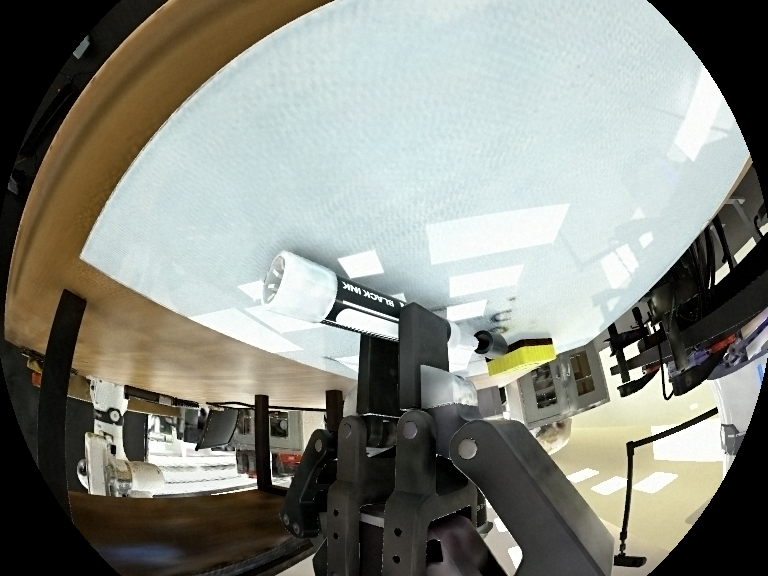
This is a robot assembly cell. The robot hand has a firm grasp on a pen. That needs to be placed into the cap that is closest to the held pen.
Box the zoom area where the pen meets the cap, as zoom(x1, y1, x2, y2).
zoom(440, 310, 540, 410)
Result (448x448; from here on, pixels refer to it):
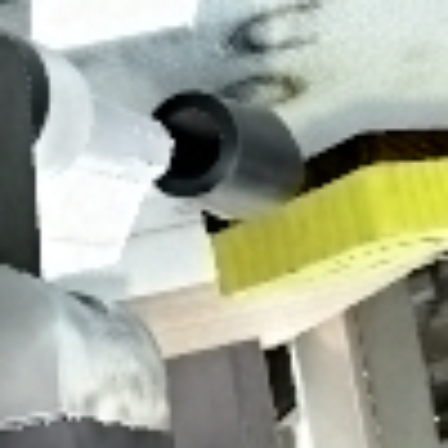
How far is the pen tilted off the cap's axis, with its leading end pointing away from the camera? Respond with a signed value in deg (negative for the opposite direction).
-1
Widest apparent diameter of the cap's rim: 72 px
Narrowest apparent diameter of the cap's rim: 64 px
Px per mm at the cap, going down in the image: 7.1
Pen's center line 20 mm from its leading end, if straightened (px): x=70, y=129
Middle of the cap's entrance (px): x=187, y=144
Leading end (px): x=142, y=151
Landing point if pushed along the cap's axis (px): x=180, y=162
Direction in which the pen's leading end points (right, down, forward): [0.70, 0.30, 0.65]
